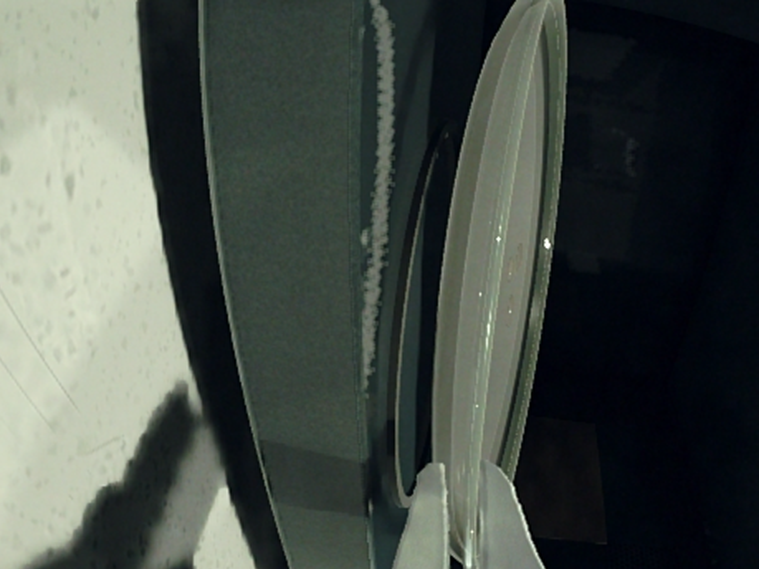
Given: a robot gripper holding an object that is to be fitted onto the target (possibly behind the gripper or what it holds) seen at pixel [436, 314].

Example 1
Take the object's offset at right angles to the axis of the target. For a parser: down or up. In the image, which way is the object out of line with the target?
up
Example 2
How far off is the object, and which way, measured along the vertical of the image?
22 mm toward the top
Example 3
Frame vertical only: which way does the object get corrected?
Toward the bottom
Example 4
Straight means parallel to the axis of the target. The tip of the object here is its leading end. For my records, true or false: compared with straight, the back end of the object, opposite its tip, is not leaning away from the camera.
True
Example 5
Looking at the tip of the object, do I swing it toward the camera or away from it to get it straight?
Toward
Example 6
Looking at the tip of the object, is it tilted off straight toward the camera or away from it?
Away
